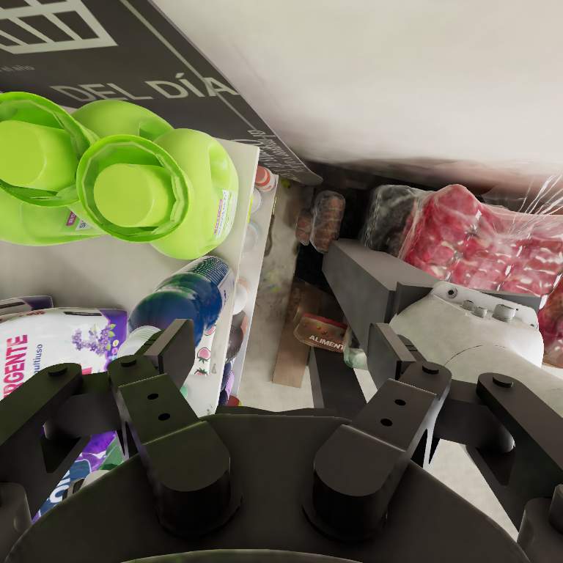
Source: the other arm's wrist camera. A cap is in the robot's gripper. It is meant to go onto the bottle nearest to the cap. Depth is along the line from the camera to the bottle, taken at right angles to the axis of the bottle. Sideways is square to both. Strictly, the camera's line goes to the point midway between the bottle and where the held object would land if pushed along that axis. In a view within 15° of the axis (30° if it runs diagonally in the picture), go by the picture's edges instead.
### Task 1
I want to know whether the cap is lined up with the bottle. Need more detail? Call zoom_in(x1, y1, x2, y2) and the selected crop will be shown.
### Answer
zoom_in(60, 420, 160, 520)
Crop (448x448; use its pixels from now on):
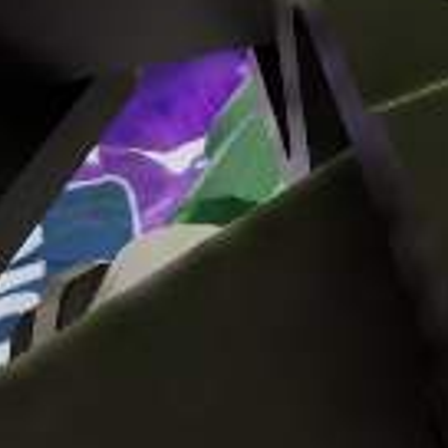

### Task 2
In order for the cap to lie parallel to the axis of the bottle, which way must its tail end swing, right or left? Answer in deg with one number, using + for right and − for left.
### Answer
-10.2

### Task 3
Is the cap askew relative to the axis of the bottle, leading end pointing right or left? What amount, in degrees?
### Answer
10.2° left

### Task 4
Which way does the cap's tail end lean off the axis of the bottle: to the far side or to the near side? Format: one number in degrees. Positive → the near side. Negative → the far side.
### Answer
-9.0

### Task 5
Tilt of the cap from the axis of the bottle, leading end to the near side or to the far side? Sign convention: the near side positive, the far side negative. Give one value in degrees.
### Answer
9.0

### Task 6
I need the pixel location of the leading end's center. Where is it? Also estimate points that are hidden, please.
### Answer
(205, 276)

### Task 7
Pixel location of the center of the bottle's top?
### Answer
(233, 253)

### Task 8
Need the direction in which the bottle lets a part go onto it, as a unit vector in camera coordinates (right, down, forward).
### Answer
[0.02, -0.22, 0.97]

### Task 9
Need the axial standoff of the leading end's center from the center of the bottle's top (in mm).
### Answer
8

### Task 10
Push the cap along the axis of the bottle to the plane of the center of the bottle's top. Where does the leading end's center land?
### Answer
(221, 252)

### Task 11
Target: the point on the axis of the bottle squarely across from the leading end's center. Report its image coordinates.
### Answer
(217, 278)
